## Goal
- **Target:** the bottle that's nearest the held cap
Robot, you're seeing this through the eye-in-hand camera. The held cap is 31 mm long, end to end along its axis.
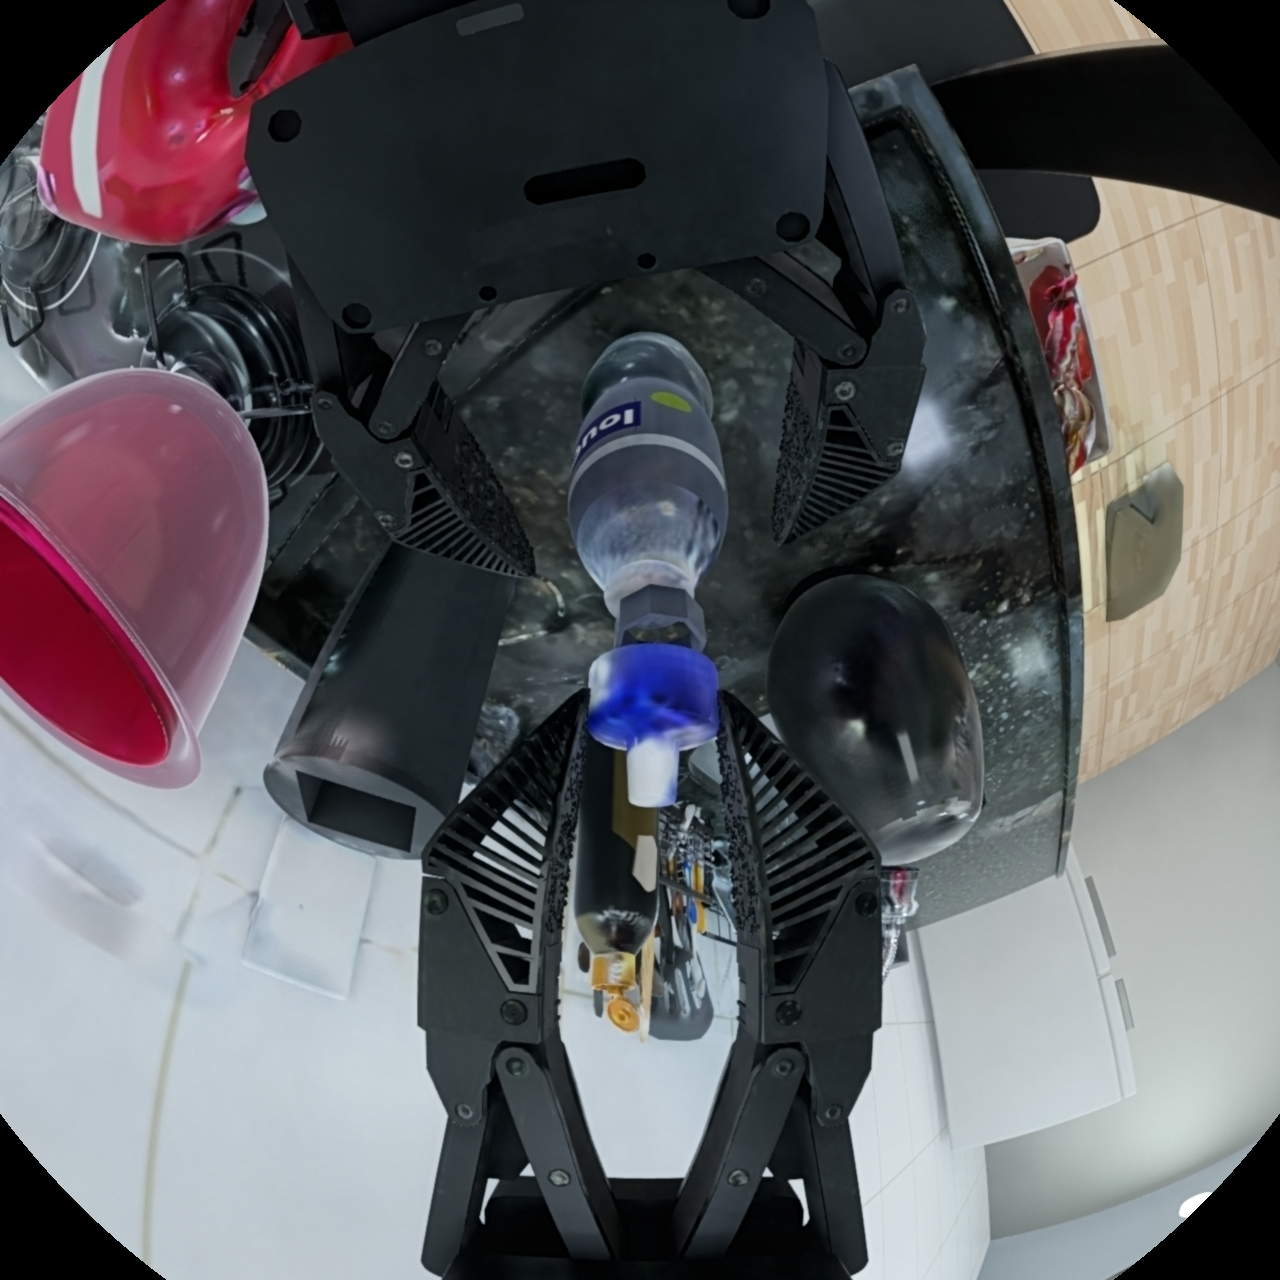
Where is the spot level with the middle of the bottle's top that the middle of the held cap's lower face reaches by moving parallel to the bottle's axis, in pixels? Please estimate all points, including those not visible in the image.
(652, 631)

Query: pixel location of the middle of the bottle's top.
(659, 647)

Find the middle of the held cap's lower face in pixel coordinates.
(653, 673)

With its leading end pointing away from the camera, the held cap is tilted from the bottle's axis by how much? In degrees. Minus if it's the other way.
-16.2

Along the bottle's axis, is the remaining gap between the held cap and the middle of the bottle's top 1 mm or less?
No

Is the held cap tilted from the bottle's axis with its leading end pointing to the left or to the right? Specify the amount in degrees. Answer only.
Right, 1.4 degrees

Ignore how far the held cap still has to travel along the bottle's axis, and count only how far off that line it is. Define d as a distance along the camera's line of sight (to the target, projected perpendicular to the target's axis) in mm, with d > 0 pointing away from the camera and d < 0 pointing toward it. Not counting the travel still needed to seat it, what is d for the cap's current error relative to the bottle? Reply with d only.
-6.0

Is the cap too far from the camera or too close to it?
Too close to the camera, by 6.0 mm.

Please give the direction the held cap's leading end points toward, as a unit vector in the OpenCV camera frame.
[0.02, -0.87, 0.50]

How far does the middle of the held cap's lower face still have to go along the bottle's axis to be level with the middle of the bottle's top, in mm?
14.4 mm
